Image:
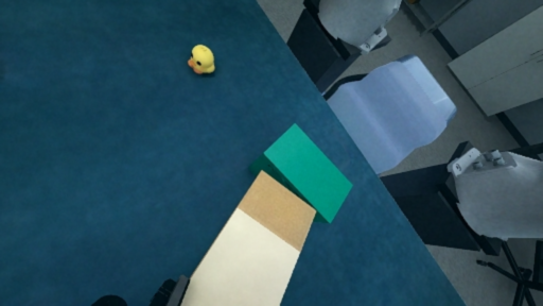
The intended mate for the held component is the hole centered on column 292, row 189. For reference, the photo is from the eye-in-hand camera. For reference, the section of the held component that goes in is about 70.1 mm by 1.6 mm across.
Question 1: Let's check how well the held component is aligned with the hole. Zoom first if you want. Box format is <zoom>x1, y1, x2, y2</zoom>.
<zoom>180, 106, 380, 306</zoom>
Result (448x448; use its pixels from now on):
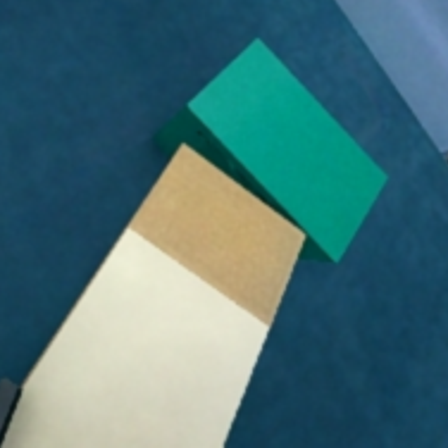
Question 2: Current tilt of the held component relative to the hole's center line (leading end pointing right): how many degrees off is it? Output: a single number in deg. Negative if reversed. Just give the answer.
-9.9
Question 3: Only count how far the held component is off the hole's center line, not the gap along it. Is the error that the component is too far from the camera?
No
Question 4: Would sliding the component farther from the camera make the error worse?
No
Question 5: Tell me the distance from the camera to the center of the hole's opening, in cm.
19.3 cm
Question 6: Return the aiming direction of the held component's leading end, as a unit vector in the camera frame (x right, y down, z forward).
[0.49, -0.70, 0.52]
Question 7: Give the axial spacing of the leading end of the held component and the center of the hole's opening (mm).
7.7
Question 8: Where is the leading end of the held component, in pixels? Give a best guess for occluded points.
(245, 188)
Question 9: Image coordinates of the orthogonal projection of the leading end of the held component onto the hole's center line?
(241, 198)
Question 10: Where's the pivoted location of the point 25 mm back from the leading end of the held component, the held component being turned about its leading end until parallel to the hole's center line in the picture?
(210, 232)
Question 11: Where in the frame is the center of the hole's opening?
(251, 186)
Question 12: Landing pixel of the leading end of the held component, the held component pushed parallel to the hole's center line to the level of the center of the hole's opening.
(255, 176)
